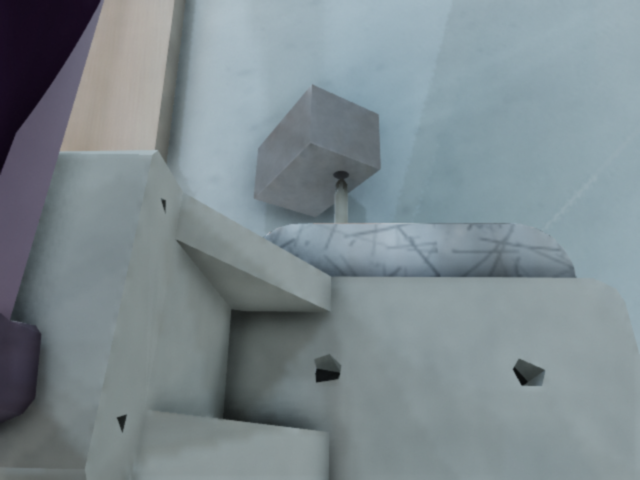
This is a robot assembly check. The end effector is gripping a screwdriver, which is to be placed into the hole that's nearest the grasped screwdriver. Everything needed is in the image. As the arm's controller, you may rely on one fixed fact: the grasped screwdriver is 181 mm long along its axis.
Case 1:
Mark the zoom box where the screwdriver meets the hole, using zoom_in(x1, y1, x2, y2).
zoom_in(300, 120, 400, 220)
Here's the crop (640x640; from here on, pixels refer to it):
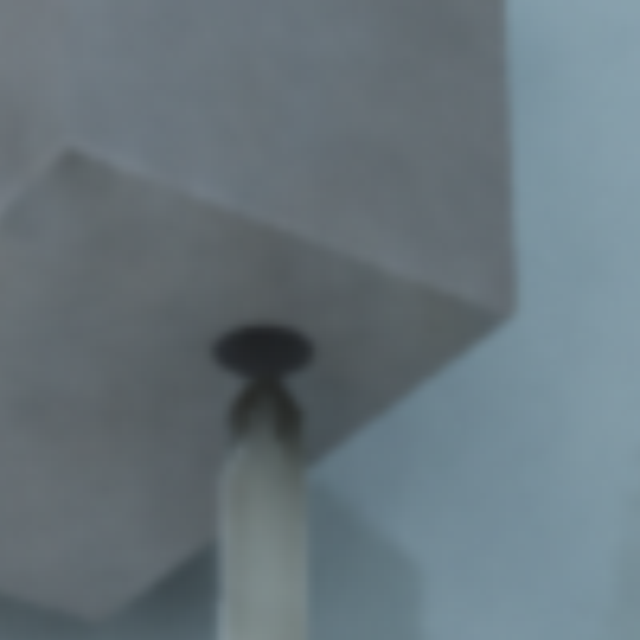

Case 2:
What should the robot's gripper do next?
It's lined up and straight, so slide it straight in.
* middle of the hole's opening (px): [263, 352]
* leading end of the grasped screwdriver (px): [265, 378]
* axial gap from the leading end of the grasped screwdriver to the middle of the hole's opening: 2 mm
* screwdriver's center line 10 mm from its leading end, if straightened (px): [265, 518]
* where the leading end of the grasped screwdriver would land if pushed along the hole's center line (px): [265, 349]
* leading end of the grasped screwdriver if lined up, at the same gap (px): [263, 381]
